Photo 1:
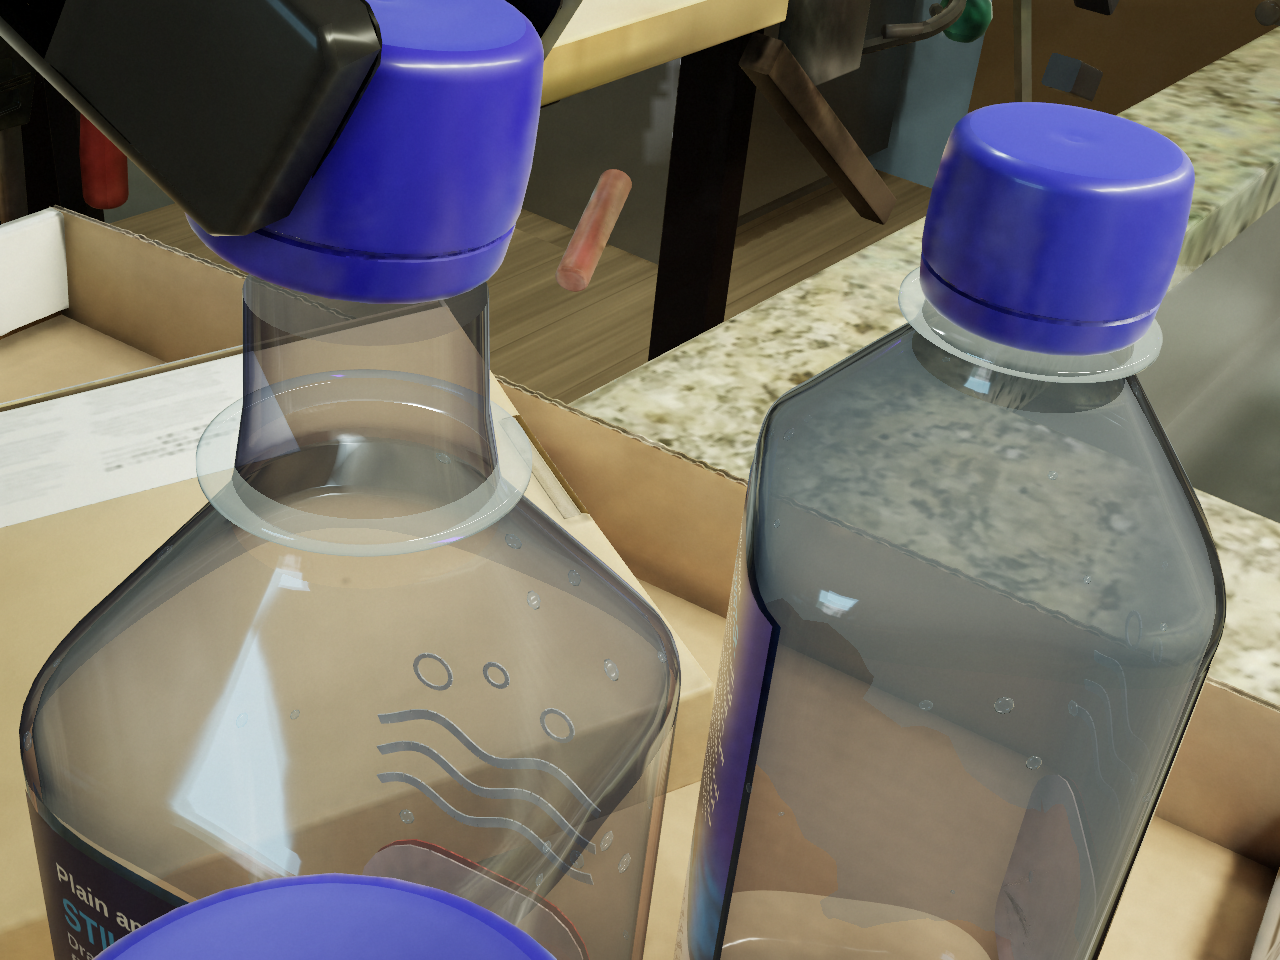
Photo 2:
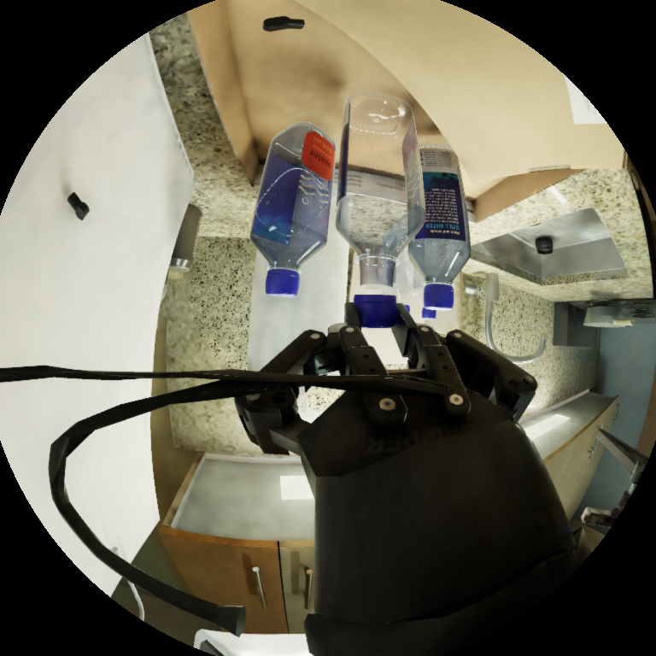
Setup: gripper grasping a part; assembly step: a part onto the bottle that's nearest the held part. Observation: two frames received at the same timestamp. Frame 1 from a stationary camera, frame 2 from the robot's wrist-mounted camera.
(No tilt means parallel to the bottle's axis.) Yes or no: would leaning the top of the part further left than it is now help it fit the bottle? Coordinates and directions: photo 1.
yes
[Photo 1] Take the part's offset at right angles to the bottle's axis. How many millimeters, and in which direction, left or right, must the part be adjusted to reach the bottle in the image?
1.7 mm, right
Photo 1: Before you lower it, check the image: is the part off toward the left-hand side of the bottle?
Yes
